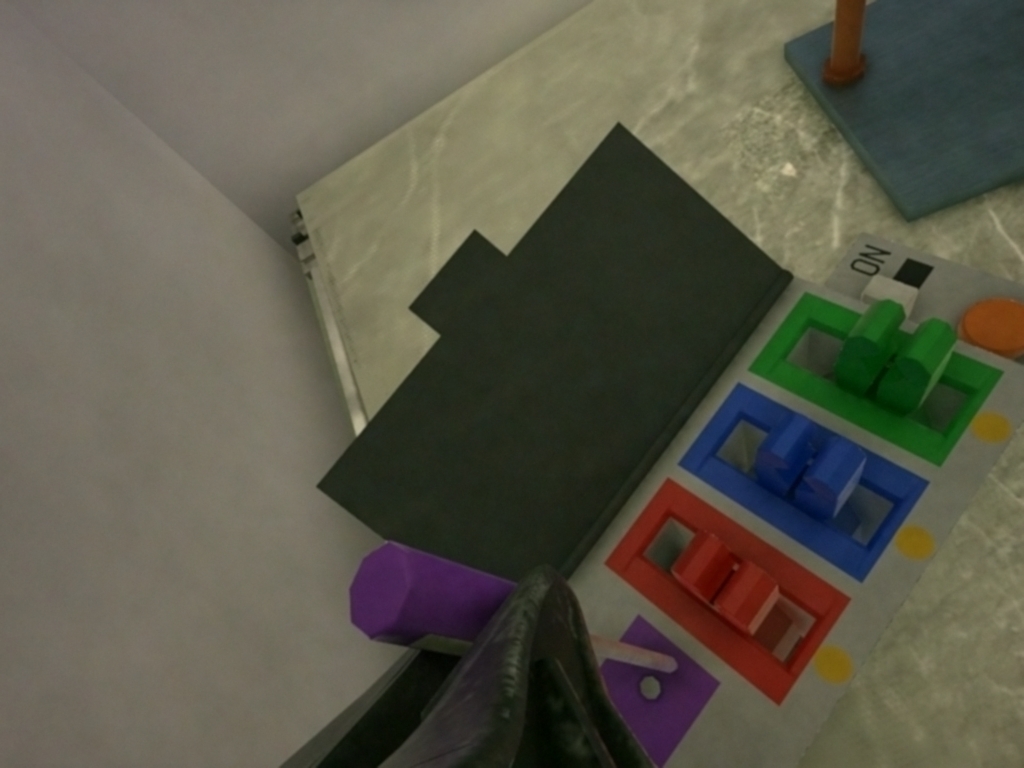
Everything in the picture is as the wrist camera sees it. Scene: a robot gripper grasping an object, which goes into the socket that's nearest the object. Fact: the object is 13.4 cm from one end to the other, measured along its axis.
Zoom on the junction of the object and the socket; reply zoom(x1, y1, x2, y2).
zoom(620, 610, 740, 730)
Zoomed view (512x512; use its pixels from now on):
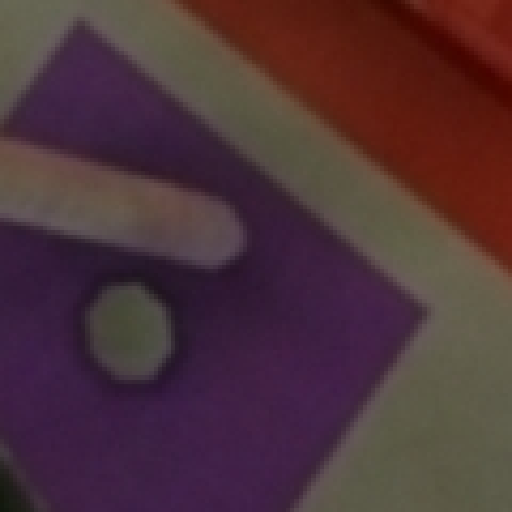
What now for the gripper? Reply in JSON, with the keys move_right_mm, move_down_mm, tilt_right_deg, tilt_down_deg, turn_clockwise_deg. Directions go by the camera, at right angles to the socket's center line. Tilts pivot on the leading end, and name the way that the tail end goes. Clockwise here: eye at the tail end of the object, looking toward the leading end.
{"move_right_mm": -9.7, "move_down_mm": 6.7, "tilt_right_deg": 16, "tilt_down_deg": 4, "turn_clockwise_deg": 0}
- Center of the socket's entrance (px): [123, 332]
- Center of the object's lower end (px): [230, 237]
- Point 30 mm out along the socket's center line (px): [48, 329]
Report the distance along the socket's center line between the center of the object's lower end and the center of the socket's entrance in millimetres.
Can't tell exactly from nearly end-on: about 0 to 18 mm. A side view would help.
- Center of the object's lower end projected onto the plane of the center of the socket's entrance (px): [236, 238]
